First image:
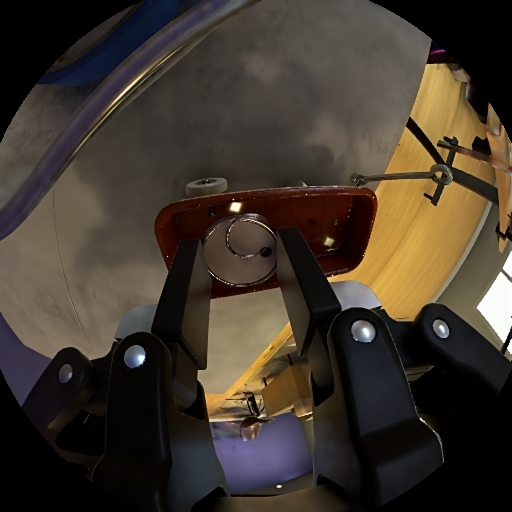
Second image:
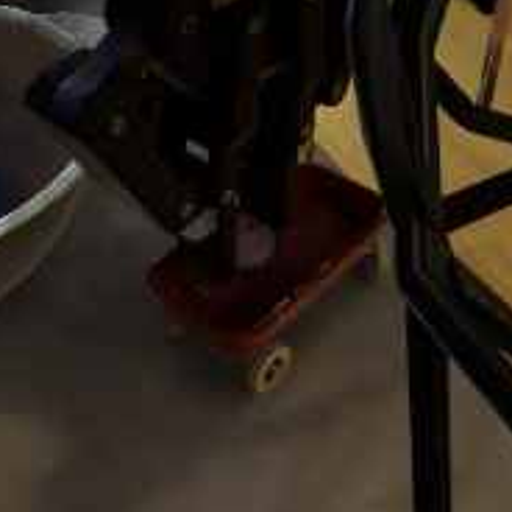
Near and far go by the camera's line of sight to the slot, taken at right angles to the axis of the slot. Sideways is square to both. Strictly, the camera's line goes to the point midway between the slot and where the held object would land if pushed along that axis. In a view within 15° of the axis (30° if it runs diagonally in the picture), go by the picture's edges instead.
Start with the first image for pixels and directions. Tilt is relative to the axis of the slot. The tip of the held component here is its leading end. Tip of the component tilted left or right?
Right
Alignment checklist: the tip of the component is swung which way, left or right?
right
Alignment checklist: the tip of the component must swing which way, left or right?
left
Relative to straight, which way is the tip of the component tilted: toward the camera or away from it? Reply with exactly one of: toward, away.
away
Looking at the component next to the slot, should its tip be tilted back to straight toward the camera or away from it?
Its tip should be tilted back toward the camera.
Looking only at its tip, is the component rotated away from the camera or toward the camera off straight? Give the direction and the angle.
Away from the camera, 2°
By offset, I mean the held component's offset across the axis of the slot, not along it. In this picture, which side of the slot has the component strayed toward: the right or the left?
It has strayed toward the left.
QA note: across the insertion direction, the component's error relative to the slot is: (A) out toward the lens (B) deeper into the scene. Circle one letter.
A
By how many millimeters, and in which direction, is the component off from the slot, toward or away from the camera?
10.5 mm toward the camera
